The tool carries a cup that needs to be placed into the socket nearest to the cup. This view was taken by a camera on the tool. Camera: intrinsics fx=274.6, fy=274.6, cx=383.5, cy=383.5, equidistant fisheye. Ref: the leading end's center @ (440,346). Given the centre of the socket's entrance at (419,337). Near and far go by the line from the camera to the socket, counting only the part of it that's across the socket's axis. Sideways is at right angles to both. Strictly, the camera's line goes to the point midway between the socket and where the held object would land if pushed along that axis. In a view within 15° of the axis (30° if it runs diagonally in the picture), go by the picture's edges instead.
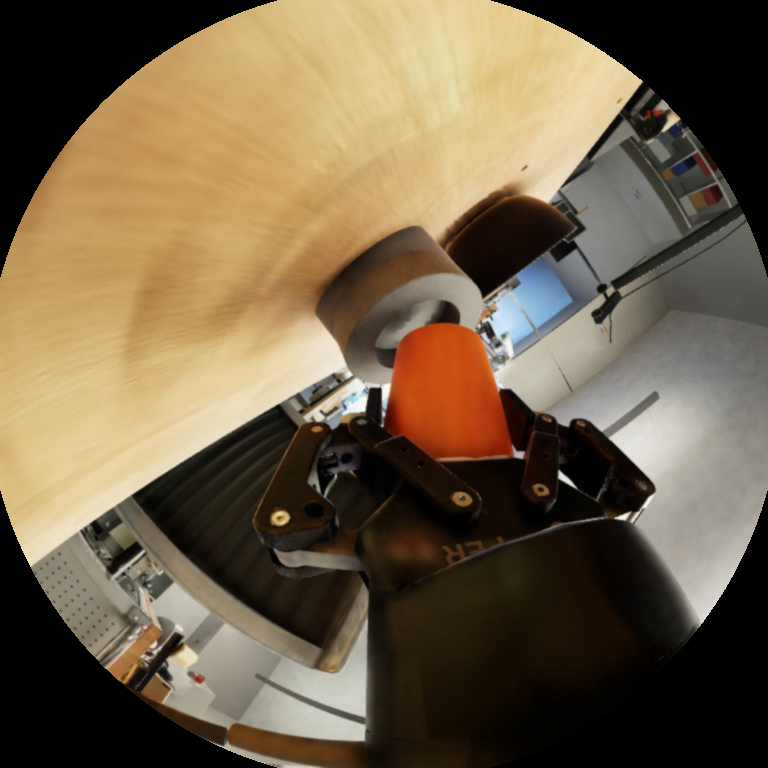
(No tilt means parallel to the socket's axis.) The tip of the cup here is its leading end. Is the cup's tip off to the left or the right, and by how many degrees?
The right, 25°
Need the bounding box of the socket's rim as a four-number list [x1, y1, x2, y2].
[374, 300, 460, 368]
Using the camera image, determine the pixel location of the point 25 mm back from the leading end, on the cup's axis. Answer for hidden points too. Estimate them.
(442,381)
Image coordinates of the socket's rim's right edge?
(459,311)
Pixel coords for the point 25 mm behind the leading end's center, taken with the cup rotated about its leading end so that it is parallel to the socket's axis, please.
(459,376)
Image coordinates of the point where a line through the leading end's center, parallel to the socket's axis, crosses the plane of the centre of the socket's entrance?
(429,331)
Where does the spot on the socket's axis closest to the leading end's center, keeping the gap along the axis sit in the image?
(429,353)
